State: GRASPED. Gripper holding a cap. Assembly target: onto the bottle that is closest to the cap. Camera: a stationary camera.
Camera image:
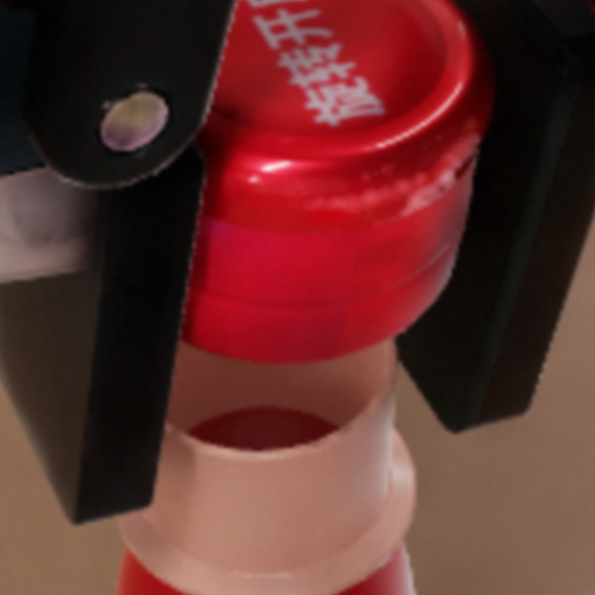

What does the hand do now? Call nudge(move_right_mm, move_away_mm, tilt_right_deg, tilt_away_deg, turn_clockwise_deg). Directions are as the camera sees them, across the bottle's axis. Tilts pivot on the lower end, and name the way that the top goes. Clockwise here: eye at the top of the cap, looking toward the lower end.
nudge(-1.0, 4.0, -6, 0, 0)
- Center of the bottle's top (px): (261, 358)
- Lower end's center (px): (274, 241)
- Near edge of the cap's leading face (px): (273, 368)
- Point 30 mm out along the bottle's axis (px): (262, 88)
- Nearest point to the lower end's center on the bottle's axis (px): (262, 207)
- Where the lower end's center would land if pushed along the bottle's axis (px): (272, 391)
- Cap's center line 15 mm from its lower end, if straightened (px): (276, 91)
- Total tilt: 6.1 degrees
